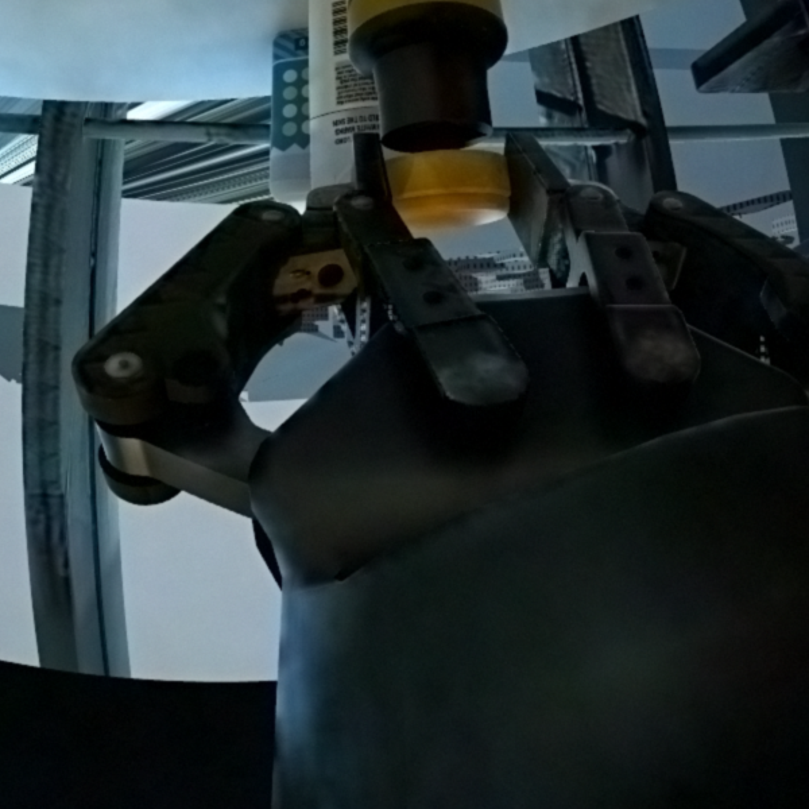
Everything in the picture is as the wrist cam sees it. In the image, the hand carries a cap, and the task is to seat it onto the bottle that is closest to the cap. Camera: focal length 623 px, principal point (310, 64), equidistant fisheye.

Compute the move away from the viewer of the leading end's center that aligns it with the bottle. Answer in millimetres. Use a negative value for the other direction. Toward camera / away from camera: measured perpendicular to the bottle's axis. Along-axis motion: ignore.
-6.2
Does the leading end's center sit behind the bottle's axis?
yes
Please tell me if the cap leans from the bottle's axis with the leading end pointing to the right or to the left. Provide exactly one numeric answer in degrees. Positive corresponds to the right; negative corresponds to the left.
0
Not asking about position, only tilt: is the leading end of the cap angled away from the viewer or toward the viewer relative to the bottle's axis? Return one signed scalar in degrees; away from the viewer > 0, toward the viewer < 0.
0
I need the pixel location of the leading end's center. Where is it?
(437, 168)
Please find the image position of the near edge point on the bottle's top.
(435, 120)
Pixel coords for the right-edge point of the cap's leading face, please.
(507, 161)
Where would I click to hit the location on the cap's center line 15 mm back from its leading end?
(441, 220)
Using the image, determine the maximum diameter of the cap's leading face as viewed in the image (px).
140 px
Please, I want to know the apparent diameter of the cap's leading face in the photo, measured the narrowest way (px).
33 px
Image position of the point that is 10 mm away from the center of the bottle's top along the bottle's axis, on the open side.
(439, 172)
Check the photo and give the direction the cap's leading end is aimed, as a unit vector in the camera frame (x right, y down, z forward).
[-0.02, -0.92, 0.40]
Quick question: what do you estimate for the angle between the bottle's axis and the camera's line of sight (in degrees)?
74 deg
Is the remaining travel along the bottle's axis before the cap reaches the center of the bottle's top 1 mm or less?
no
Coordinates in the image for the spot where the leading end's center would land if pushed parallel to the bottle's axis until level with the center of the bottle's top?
(435, 144)
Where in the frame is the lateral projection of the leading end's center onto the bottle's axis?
(439, 163)
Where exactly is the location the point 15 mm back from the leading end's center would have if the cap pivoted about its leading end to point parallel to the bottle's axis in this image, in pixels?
(441, 220)
